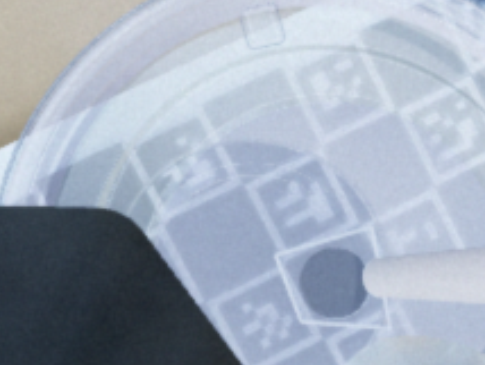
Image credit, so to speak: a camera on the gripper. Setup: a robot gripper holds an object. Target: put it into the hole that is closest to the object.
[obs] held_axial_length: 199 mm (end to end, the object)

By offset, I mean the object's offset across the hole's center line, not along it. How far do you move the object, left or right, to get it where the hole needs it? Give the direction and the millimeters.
2.7 mm left
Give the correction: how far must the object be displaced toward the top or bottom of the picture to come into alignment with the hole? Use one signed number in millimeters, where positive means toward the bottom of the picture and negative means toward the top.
+0.6 mm
